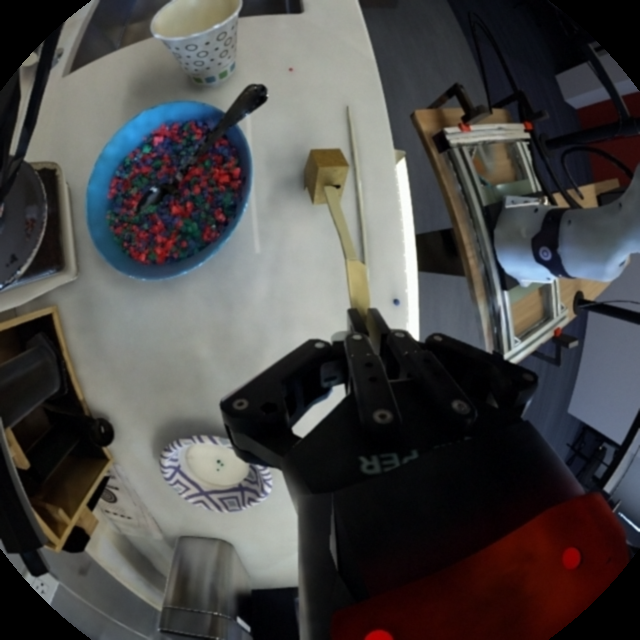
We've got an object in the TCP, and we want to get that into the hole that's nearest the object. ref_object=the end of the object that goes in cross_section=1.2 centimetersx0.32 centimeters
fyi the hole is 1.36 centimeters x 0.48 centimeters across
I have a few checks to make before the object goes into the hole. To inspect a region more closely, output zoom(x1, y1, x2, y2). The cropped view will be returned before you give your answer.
zoom(270, 130, 370, 230)
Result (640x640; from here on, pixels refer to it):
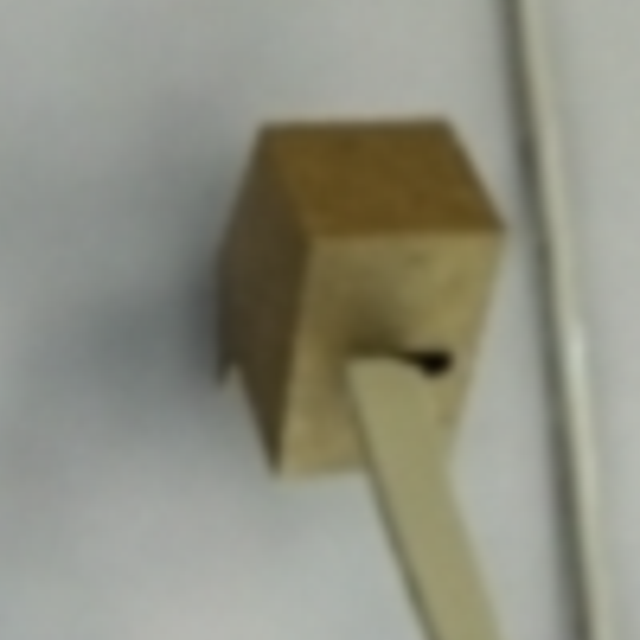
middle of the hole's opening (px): x=403, y=365
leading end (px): x=377, y=361
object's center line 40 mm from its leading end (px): x=426, y=561
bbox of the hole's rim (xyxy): [357, 351, 449, 379]
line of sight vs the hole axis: 46 degrees
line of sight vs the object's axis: 41 degrees
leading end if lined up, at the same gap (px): x=407, y=375
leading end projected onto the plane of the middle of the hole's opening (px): x=373, y=351
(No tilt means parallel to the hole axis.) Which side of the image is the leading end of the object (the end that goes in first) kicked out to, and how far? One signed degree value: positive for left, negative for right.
-5°
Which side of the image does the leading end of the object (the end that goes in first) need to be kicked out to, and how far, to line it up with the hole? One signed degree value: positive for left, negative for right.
5°
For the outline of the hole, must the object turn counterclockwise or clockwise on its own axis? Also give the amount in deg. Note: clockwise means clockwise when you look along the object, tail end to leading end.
counterclockwise, 5 degrees
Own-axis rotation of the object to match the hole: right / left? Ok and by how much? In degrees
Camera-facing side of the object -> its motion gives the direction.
left, 5 degrees
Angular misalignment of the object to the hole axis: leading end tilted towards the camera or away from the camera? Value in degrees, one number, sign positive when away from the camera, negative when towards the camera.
5
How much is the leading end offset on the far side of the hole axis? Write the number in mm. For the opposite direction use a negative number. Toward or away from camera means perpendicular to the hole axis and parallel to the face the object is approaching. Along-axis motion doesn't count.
-4.8
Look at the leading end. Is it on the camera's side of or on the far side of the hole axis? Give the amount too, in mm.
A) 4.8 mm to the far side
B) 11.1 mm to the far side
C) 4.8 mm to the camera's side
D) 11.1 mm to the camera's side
C
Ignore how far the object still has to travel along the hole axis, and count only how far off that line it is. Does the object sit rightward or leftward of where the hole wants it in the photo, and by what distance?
Leftward, 3.2 mm
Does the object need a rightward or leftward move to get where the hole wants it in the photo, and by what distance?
Rightward, 3.2 mm
